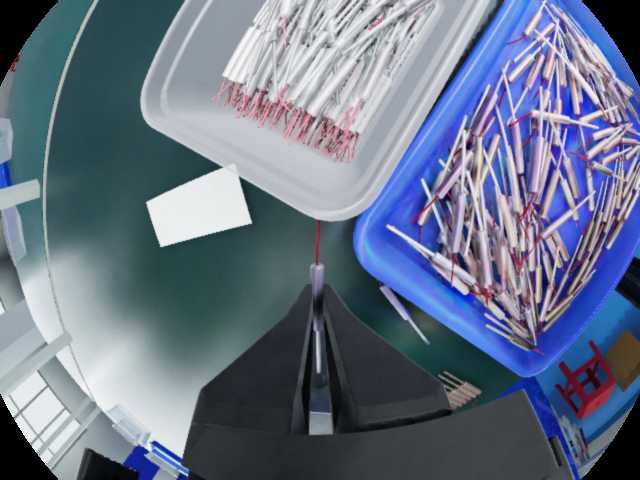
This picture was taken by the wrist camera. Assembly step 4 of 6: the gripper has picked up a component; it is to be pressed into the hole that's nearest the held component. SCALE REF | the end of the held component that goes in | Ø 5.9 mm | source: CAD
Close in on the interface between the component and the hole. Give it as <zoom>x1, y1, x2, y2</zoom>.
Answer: <zoom>270, 320, 370, 420</zoom>
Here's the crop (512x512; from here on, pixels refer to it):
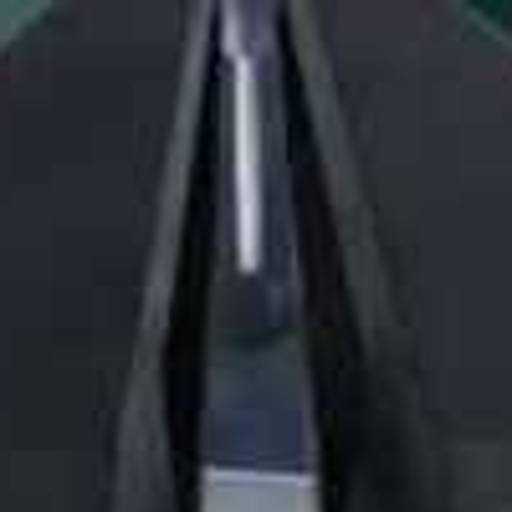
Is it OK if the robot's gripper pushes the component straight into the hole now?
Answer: Yes. It's lined up and straight, so slide it straight in.
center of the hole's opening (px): [251, 313]
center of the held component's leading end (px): [250, 266]
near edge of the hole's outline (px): [252, 352]
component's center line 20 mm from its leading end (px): [247, 153]
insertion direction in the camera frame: [0.01, 0.95, 0.32]
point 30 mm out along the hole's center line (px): [249, 141]
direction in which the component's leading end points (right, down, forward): [0.01, 0.94, 0.35]
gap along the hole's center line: 7.1 mm
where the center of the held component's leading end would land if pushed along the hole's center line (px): [250, 302]
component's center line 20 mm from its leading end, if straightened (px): [248, 149]
